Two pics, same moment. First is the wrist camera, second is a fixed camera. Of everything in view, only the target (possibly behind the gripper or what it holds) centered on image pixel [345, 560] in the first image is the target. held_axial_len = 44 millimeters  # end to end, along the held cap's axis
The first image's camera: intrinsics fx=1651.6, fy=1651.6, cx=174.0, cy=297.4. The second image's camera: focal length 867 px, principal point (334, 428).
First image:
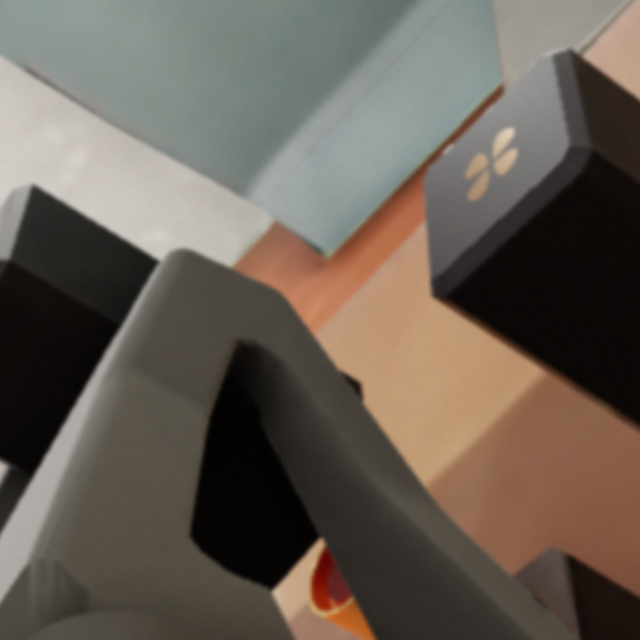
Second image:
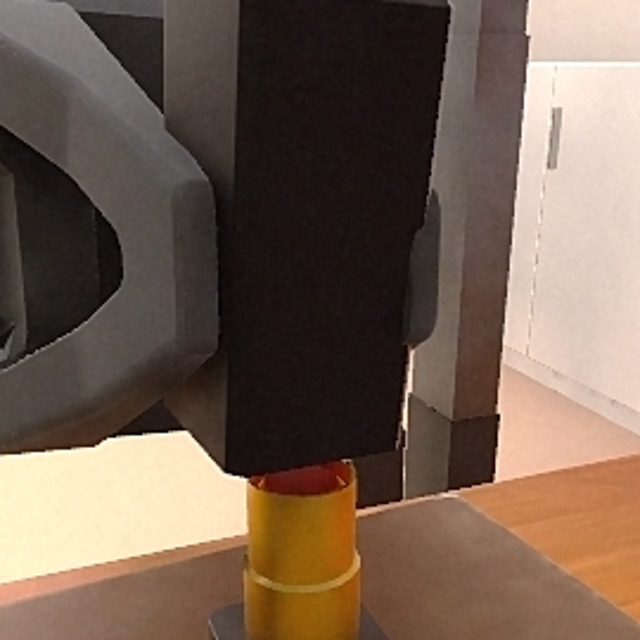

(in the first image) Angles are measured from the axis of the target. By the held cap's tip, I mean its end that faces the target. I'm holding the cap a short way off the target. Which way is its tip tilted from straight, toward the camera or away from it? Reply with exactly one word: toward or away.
toward

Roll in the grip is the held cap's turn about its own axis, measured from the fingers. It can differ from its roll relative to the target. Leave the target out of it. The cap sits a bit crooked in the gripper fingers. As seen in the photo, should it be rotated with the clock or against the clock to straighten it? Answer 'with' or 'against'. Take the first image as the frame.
with

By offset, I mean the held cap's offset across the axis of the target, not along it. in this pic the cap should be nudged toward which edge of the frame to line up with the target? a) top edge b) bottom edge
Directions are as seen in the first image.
b

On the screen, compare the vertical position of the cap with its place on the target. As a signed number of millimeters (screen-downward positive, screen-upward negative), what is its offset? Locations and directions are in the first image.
-4.5 mm

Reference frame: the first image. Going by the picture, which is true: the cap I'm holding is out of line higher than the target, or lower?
higher
